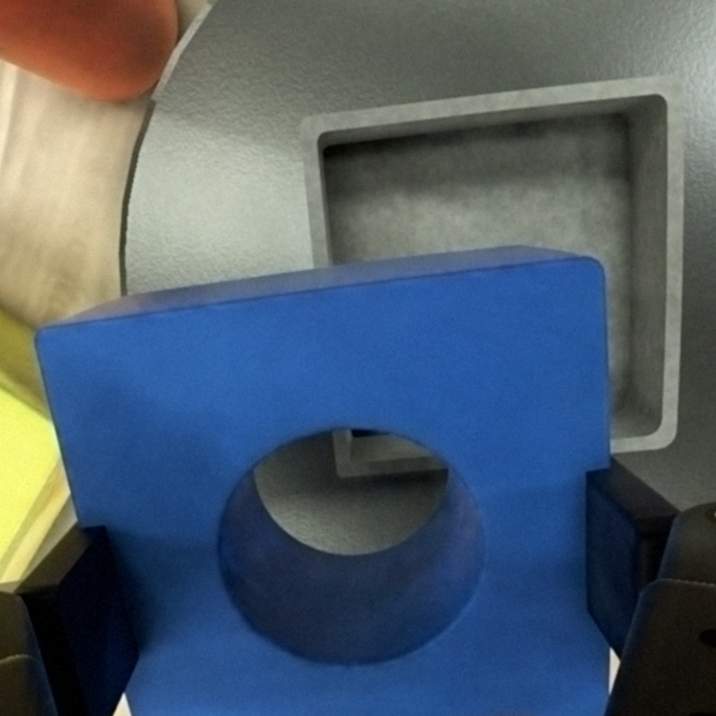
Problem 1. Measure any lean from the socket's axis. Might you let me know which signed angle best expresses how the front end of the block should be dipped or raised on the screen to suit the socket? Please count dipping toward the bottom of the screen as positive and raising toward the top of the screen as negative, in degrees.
+2°
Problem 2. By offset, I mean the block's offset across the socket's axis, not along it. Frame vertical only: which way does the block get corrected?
Toward the top
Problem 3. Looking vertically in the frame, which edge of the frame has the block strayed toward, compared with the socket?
The bottom edge
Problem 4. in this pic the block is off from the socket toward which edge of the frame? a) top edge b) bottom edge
b
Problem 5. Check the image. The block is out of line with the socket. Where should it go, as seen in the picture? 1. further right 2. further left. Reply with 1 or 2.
1
